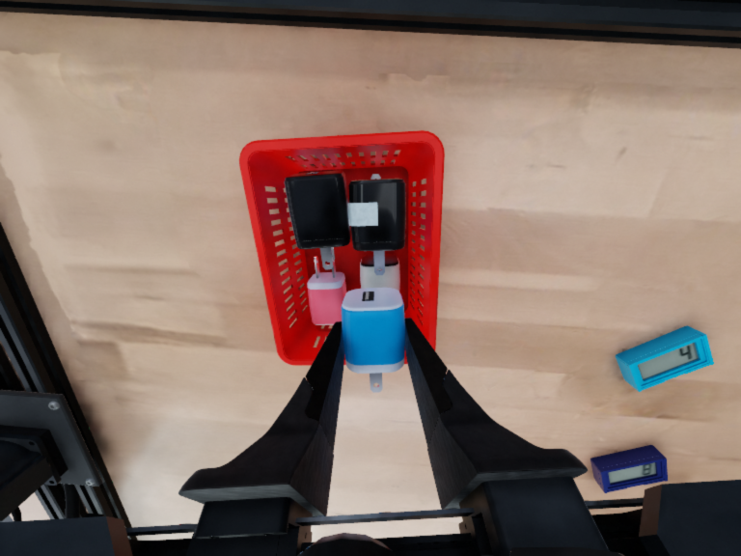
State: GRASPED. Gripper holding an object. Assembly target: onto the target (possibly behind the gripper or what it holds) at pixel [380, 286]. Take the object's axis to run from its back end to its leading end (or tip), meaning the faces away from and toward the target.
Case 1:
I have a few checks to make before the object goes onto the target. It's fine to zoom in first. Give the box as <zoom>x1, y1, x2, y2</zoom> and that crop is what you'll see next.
<zoom>310, 240, 460, 390</zoom>
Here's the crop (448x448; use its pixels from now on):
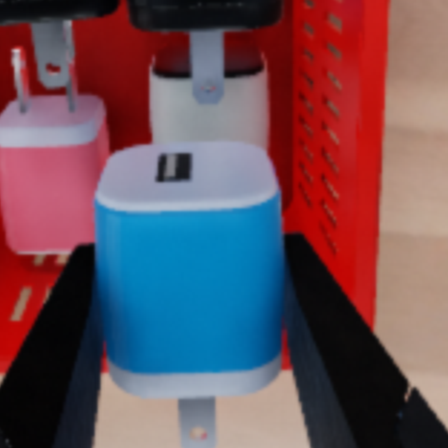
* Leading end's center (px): (191, 222)
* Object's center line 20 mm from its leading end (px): (190, 273)
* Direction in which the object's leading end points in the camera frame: [0.02, -0.30, 0.95]
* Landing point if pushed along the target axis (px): (195, 142)

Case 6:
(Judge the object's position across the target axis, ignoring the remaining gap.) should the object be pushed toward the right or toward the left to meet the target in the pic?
toward the right

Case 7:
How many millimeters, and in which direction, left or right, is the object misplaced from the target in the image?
3 mm, left

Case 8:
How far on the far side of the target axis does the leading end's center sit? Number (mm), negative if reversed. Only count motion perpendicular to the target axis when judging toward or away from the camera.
1
